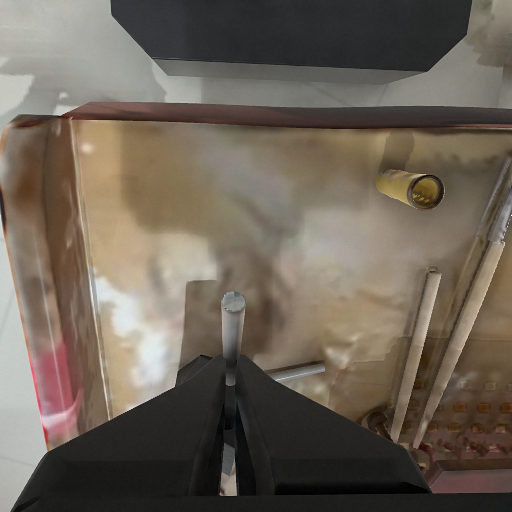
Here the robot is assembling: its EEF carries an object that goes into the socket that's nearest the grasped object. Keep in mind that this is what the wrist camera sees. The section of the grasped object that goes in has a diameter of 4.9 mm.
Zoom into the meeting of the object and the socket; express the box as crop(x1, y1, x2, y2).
crop(160, 300, 310, 450)
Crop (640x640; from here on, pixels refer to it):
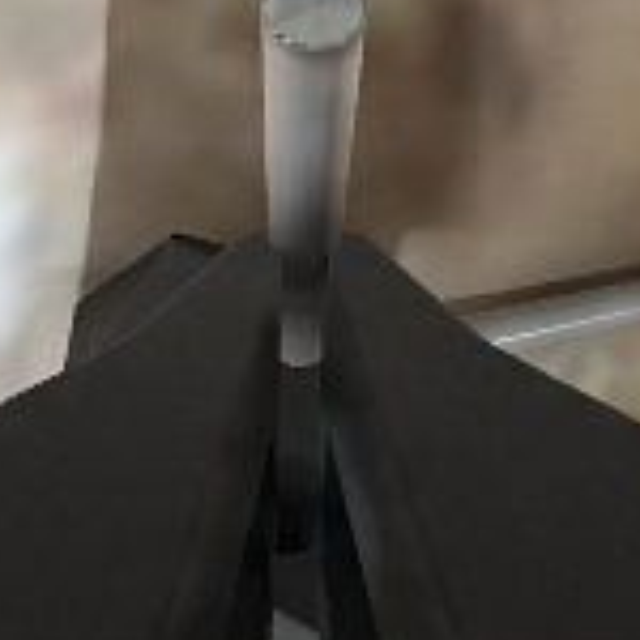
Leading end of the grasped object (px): (300, 338)
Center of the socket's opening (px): (283, 503)
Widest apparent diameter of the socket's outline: 102 px
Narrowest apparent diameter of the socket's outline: 100 px
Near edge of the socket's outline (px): (273, 554)
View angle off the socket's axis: 24°
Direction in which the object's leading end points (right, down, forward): [-0.06, 0.66, 0.75]
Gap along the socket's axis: 20.0 mm
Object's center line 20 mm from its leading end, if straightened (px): (326, 193)
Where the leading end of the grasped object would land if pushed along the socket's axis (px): (279, 455)
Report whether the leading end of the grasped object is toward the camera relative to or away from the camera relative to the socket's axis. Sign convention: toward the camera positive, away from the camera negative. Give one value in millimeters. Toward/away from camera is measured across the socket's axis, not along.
-3.9
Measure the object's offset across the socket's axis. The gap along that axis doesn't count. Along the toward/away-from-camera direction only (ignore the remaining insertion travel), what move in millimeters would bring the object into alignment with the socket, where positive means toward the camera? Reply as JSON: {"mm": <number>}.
{"mm": 3.9}
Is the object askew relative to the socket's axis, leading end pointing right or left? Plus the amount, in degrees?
Right, 3°
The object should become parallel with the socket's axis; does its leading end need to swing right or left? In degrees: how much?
Left, 3°
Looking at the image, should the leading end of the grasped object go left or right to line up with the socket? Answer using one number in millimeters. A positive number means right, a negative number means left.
1.0
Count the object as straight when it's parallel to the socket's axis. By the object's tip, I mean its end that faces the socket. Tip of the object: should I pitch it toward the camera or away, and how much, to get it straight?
Toward, 4°
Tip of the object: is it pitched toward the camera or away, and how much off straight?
Away, 4°
